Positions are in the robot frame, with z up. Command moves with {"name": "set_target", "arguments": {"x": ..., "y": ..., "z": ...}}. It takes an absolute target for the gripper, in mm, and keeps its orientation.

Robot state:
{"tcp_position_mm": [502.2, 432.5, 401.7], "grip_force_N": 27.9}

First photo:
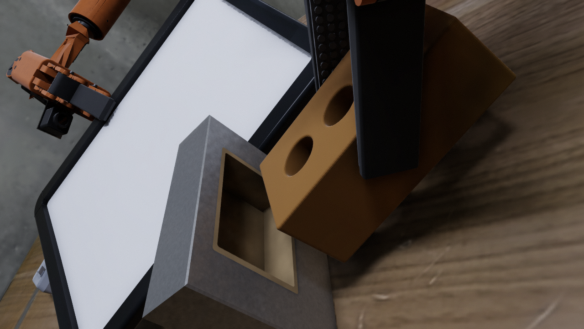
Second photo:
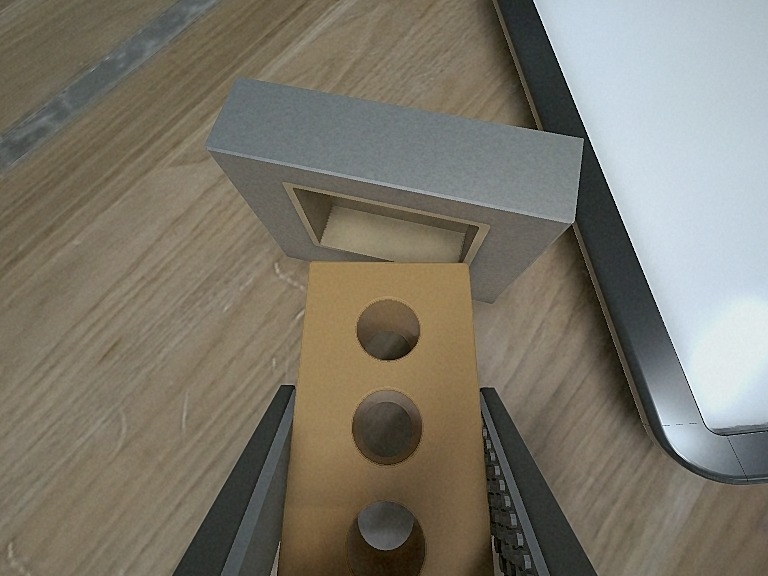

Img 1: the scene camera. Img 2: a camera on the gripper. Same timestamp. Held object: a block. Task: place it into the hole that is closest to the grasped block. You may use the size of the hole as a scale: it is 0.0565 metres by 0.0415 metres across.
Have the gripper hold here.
{"name": "set_target", "arguments": {"x": 502.2, "y": 432.5, "z": 401.7}}
